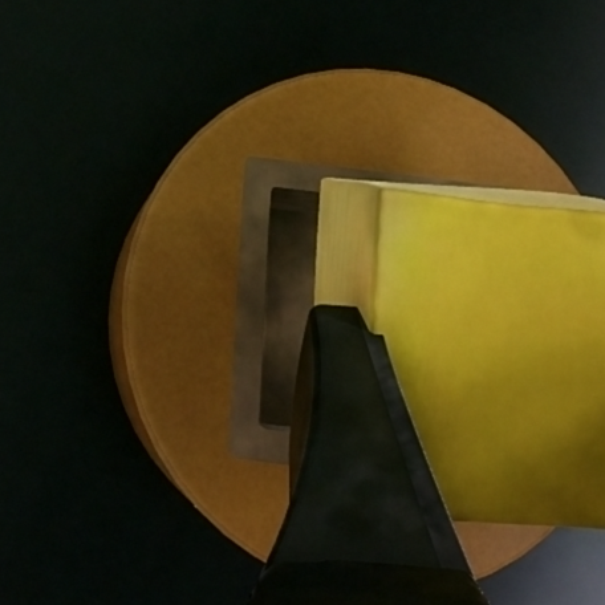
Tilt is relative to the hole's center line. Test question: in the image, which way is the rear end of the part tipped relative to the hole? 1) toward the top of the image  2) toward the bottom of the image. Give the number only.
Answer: 2

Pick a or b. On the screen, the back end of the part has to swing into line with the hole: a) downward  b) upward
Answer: b

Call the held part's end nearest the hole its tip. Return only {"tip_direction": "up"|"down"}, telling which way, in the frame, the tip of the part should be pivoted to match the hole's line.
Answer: {"tip_direction": "down"}

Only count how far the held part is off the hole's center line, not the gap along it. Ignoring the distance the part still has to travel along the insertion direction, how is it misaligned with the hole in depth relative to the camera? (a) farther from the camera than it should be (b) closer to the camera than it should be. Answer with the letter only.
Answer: a

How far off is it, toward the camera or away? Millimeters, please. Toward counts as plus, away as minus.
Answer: -2 mm

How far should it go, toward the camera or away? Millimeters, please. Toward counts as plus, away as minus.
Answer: +2 mm

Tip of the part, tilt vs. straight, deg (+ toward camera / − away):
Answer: -7.2°

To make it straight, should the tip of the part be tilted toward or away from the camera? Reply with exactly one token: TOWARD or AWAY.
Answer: TOWARD

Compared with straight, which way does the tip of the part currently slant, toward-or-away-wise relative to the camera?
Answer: Away from the camera

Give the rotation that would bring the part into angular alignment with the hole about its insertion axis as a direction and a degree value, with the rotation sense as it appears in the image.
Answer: clockwise 1.8 deg
